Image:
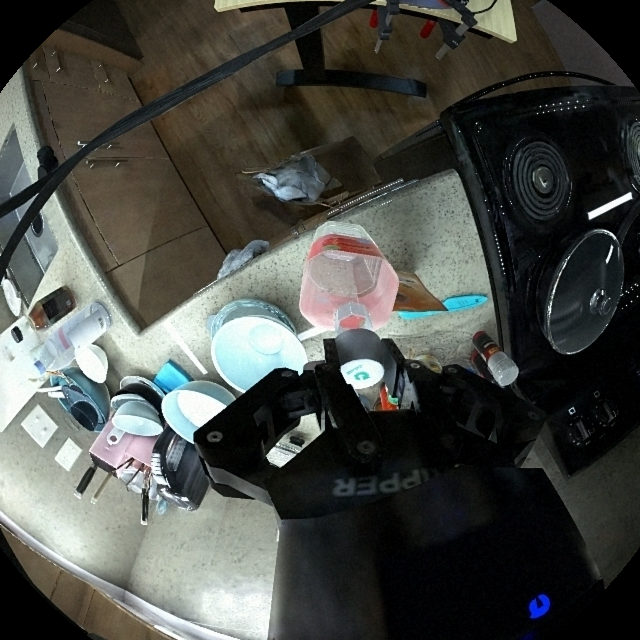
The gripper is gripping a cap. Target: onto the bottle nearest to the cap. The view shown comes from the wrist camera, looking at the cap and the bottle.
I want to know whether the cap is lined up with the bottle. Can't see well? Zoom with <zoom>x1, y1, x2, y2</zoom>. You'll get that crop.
<zoom>300, 270, 410, 380</zoom>
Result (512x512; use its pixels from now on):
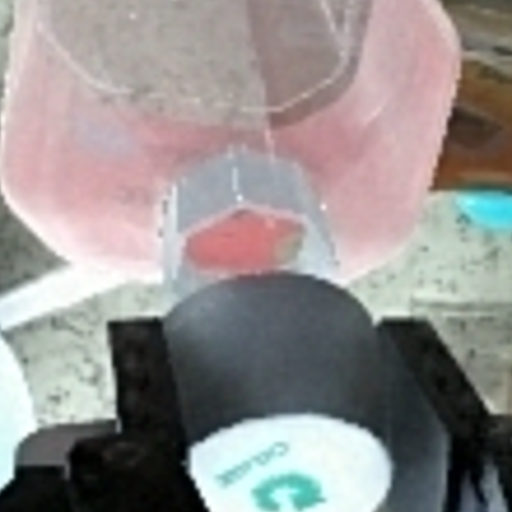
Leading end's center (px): (261, 356)
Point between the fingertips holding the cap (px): (264, 378)
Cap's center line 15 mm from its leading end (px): (273, 439)
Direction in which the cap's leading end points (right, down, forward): [-0.01, -0.65, 0.76]
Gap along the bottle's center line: 20.8 mm
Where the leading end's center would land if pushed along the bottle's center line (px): (251, 281)
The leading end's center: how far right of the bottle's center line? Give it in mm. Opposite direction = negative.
0.1
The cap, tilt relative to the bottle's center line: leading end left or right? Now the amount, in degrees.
0 degrees
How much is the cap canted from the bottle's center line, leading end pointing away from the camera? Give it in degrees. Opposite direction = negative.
-13
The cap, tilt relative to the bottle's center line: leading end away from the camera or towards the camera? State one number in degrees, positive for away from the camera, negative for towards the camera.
-13
